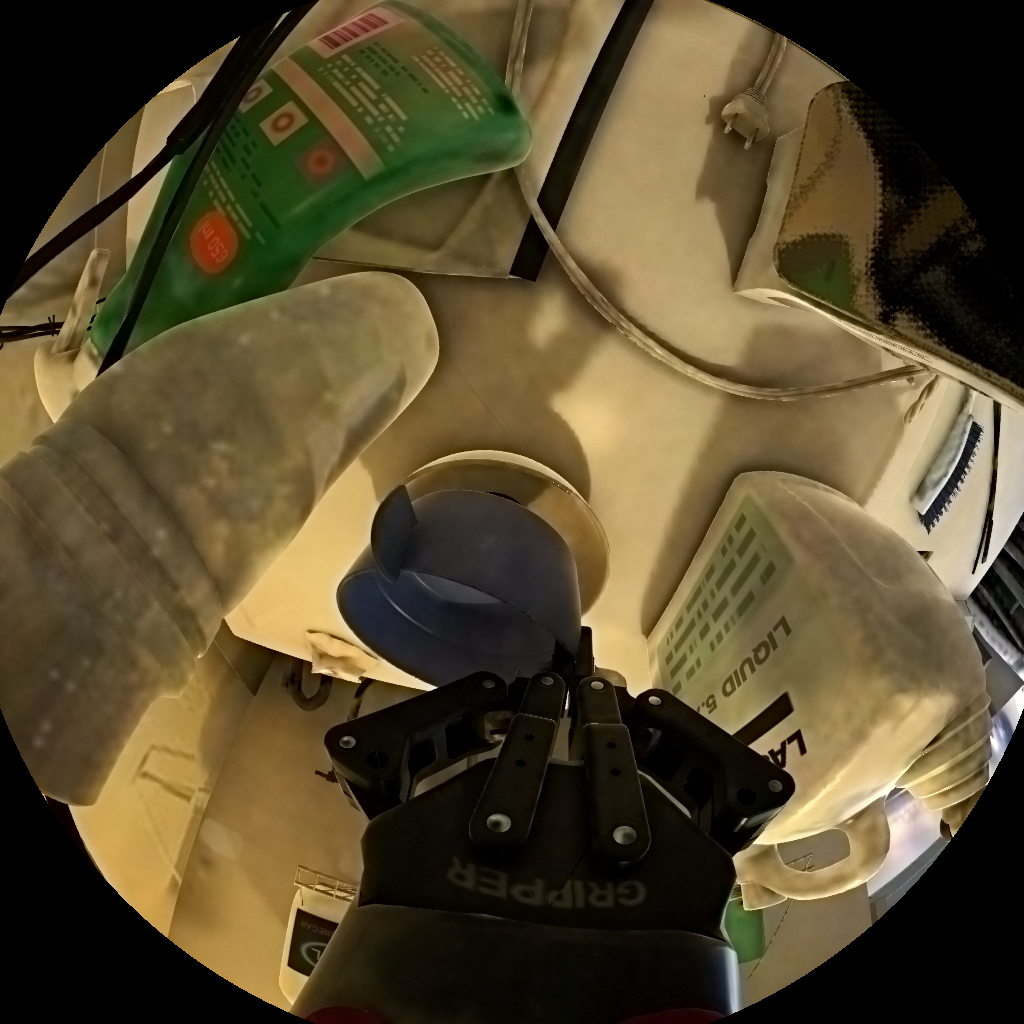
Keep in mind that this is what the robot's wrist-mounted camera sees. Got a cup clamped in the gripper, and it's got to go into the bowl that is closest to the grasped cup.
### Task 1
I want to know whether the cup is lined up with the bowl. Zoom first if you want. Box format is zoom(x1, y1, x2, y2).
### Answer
zoom(270, 250, 690, 670)
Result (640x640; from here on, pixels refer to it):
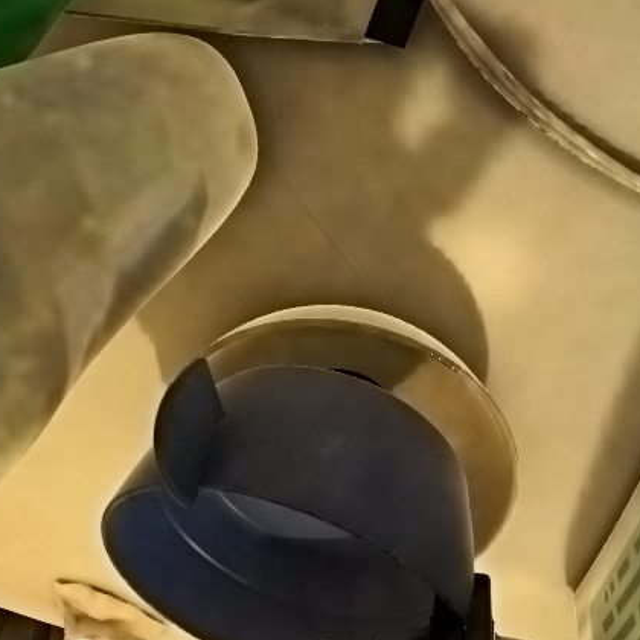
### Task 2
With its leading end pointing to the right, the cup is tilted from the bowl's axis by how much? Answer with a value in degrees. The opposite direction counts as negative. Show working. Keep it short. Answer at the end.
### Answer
Leading end at [324, 475]
50 mm back along its center line: [275, 605]
If it were straight, that would be at [303, 601]
The difference has a component of 27.9 px to the left
At about 3.66 px/mm, that's 27.9 / 3.66 = 7.6 mm
Its tail end leans asin(7.6 / 50) = 9° that way, so its leading end points to the right
Answer: 9
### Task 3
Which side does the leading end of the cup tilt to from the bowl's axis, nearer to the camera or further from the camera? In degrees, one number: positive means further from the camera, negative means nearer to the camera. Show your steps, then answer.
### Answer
If it were straight, the cup would be seen about 44° from end-on
It's seen about 52° from end-on
Its tail end leans 52 - 44 = 8° further from the camera, so its leading end points nearer to the camera
Answer: -8
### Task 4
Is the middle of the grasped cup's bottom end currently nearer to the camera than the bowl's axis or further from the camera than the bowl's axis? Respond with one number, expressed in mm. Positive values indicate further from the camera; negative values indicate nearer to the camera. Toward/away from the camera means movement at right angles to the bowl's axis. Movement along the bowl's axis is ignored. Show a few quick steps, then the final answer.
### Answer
Leading end at [324, 475], bowl at [331, 489]
Gap along the axis ≈ 15.0 mm
Pushed straight in, it lands at [329, 446]
Its miss has a component of 42.0 px nearer to the camera
Scale that way ≈ 2.02 px/mm
Offset = 42.0 / 2.02 = 20.8 mm
Answer: -20.8
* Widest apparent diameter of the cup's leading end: 284 px
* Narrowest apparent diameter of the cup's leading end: 178 px
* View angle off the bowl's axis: 45°
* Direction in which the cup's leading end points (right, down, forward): [0.23, -0.64, 0.73]
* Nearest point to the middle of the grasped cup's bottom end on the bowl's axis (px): [327, 518]
